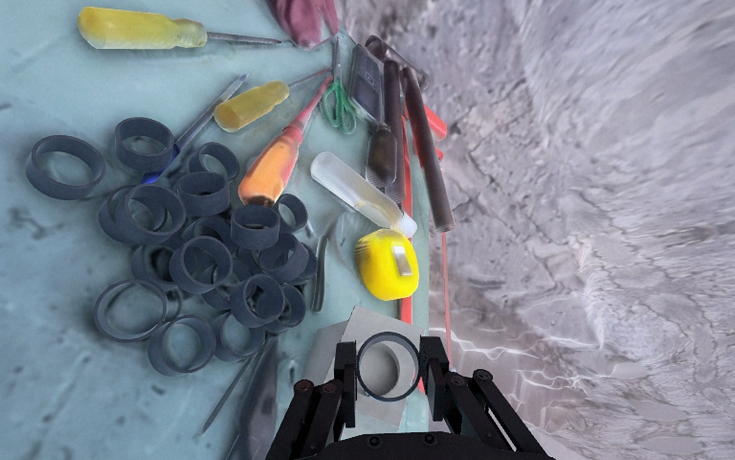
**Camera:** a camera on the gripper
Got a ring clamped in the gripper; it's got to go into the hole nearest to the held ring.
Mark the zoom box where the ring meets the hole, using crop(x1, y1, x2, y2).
crop(270, 270, 460, 460)
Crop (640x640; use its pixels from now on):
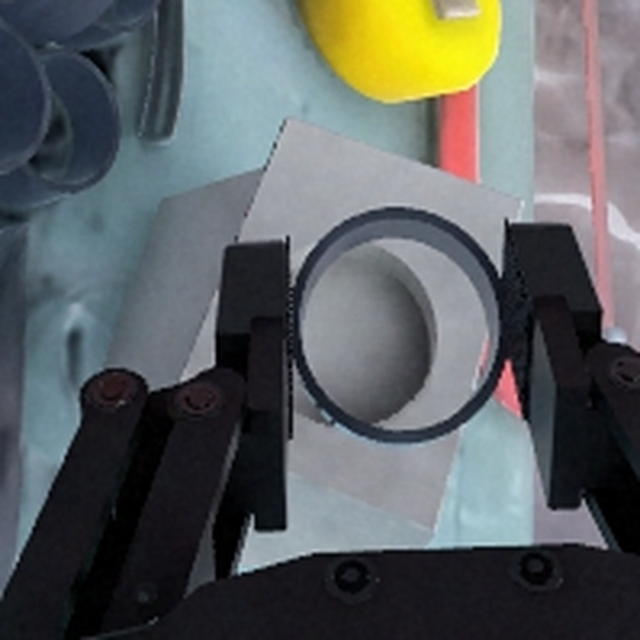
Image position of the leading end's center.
(395, 333)
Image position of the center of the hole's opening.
(345, 329)
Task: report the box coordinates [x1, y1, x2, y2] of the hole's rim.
[253, 238, 436, 427]
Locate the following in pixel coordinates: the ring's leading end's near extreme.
(362, 442)
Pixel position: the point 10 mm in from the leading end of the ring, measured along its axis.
(398, 324)
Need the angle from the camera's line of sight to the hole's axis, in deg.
17°
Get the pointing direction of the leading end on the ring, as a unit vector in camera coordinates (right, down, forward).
[0.01, 0.45, 0.89]
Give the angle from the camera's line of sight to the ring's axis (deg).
7°
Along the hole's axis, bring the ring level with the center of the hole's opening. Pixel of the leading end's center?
(367, 408)
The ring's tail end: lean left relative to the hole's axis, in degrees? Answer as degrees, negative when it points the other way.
1
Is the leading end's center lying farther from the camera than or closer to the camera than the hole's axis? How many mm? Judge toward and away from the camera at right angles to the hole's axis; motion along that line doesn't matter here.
closer, 11.1 mm
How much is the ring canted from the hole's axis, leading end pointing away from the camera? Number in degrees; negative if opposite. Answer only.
11
